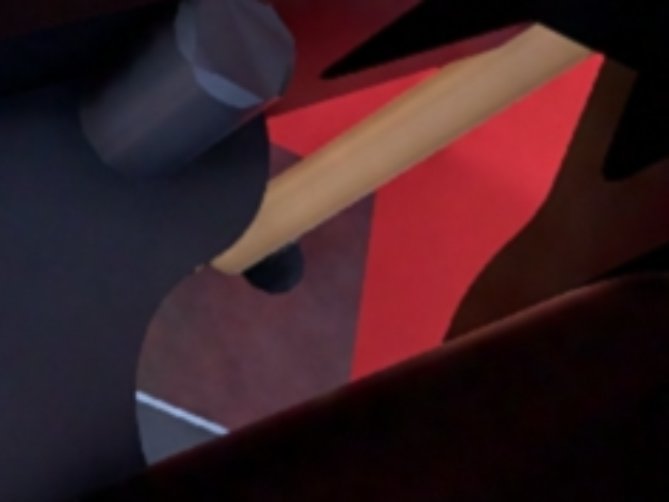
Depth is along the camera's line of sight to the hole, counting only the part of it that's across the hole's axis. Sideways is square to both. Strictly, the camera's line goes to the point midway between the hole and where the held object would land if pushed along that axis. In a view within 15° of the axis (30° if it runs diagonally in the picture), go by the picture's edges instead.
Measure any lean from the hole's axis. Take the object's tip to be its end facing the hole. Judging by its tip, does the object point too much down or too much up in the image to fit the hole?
up
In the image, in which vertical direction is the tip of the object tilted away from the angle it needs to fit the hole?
Up
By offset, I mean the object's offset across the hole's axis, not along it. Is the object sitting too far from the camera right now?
No
